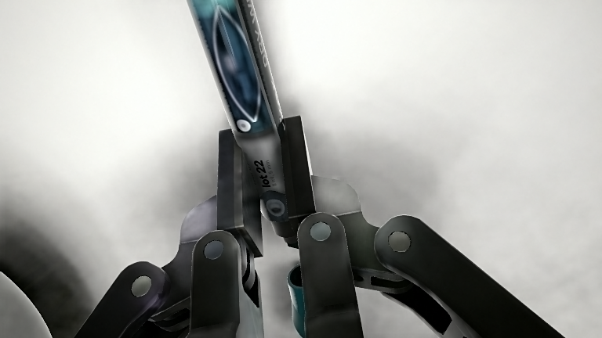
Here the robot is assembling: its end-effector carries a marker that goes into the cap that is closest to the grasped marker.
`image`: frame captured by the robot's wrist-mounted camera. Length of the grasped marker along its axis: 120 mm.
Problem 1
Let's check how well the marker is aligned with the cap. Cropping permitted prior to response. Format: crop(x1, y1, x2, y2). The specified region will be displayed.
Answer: crop(250, 130, 420, 300)
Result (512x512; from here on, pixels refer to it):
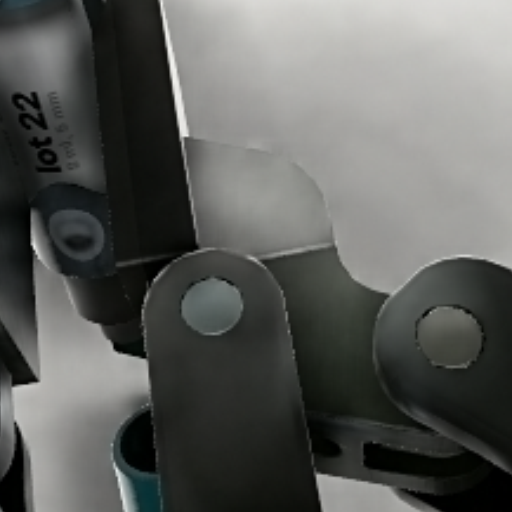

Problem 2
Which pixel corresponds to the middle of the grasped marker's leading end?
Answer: (141, 350)

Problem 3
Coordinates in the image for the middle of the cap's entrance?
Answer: (165, 437)

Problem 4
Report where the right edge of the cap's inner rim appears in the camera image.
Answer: (210, 422)

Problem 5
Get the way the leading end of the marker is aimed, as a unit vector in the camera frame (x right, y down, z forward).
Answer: [0.18, 0.75, 0.64]

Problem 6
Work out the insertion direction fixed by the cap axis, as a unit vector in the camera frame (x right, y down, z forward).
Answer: [0.24, 0.85, 0.47]

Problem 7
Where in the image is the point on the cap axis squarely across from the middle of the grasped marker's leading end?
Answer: (134, 341)

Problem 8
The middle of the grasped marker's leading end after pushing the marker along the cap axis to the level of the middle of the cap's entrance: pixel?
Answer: (172, 447)

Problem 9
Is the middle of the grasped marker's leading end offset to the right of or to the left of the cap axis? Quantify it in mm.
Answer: 0.6 mm right

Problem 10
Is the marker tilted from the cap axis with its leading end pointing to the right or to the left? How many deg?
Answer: 1° left

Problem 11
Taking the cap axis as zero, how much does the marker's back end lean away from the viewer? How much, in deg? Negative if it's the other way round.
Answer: -12

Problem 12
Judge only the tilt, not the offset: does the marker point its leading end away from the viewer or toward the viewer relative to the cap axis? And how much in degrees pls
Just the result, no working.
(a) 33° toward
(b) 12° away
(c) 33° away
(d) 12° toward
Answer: b

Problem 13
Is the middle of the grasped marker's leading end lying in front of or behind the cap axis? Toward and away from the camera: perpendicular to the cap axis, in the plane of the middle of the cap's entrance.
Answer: In front

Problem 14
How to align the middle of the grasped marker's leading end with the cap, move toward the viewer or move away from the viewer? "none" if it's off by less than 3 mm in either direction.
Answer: none
